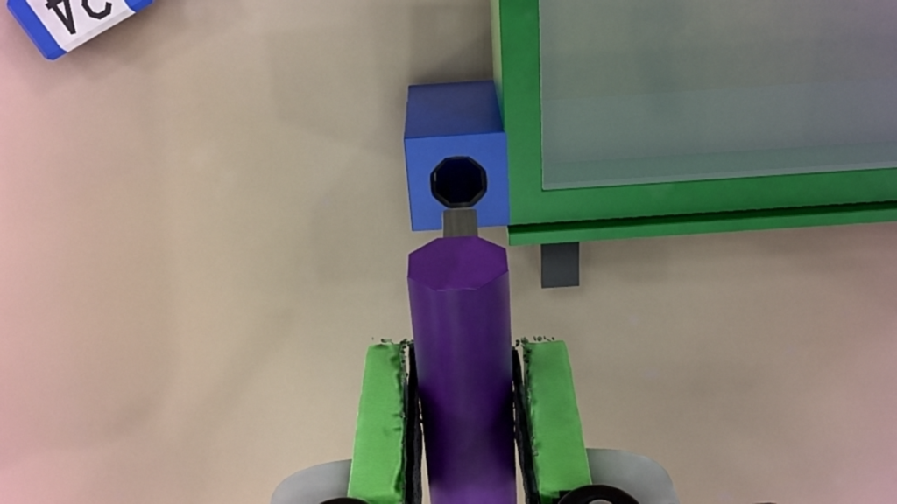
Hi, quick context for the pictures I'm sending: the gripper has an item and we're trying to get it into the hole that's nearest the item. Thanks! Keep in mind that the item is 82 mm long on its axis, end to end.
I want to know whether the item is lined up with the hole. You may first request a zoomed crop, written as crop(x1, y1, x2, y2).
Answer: crop(340, 30, 610, 300)
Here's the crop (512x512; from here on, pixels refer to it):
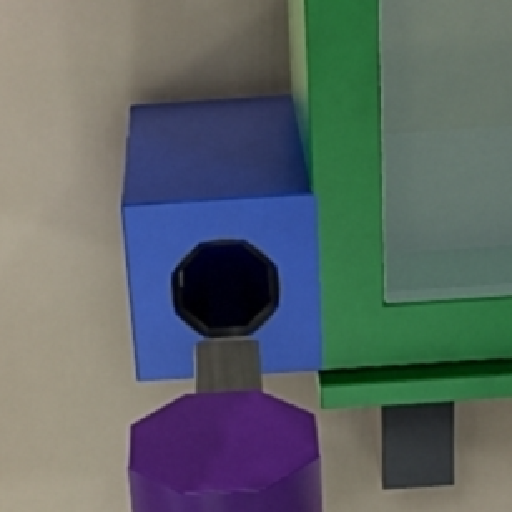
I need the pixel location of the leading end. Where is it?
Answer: (227, 358)
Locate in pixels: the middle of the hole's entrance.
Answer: (225, 290)
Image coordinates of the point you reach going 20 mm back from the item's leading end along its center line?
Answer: (231, 441)
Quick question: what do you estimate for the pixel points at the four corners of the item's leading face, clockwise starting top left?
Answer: (198, 335), (254, 331), (256, 380), (201, 383)
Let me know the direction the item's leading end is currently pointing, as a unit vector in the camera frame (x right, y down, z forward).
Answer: [-0.01, -0.52, 0.86]
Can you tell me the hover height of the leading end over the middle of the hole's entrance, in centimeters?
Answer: 3.49
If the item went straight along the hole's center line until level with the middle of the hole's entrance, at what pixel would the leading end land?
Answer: (221, 255)
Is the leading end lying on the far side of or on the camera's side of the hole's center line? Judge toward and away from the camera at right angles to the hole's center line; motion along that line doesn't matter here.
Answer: camera's side
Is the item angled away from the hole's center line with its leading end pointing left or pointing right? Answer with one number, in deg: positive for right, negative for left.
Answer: 0
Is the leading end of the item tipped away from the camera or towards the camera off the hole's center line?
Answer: towards
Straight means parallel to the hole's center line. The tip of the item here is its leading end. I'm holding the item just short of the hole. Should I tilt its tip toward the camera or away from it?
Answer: Away from the camera.
